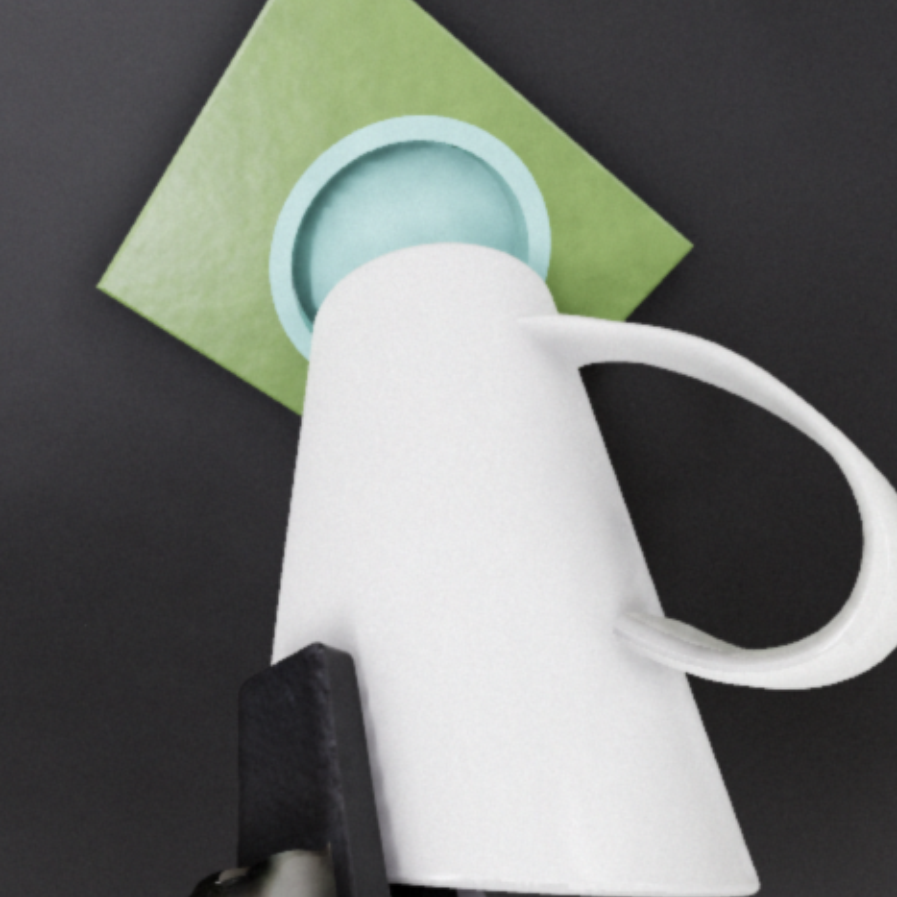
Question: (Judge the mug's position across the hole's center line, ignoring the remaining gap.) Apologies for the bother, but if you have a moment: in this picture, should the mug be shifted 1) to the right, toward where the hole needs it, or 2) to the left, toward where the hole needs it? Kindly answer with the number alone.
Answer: 2
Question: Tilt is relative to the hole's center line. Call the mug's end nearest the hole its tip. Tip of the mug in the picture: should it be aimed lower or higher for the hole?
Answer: lower
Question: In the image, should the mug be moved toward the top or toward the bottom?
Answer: Top
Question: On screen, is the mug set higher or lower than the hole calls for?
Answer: lower
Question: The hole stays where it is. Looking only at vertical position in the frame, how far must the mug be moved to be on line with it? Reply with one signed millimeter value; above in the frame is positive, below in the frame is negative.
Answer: +14 mm
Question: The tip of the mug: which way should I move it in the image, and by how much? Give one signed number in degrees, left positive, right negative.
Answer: 3.2°
